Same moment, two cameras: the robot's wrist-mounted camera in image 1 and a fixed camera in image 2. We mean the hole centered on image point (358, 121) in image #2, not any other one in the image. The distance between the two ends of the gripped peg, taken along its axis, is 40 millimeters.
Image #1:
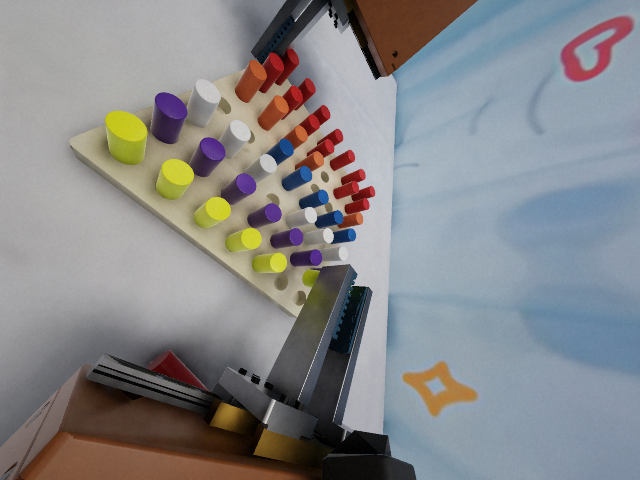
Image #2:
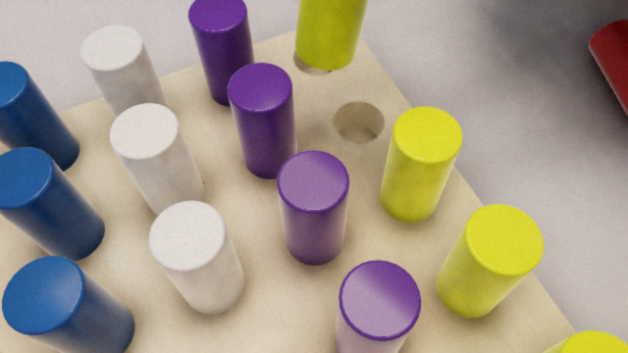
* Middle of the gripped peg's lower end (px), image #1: (309, 278)
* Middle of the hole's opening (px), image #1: (281, 282)
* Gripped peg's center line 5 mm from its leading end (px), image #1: (312, 278)
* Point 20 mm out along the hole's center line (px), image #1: (295, 283)
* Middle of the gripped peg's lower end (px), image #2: (325, 49)
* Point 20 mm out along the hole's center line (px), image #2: (364, 72)
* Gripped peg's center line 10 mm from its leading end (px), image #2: (331, 14)
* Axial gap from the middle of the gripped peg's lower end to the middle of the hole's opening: 27 mm
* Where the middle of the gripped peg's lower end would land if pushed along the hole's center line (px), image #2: (324, 119)
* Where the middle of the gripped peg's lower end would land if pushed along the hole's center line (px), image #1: (289, 277)
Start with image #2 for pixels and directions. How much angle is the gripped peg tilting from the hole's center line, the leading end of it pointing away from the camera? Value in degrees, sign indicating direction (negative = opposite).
-4
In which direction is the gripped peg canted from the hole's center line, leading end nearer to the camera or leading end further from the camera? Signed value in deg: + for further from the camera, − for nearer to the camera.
-4
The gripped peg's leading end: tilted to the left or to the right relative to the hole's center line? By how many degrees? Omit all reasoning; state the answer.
Left, 6°
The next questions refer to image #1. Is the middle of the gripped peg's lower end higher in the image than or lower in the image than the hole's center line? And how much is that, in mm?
Higher, 4 mm
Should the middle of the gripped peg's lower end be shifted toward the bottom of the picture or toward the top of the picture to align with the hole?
Down
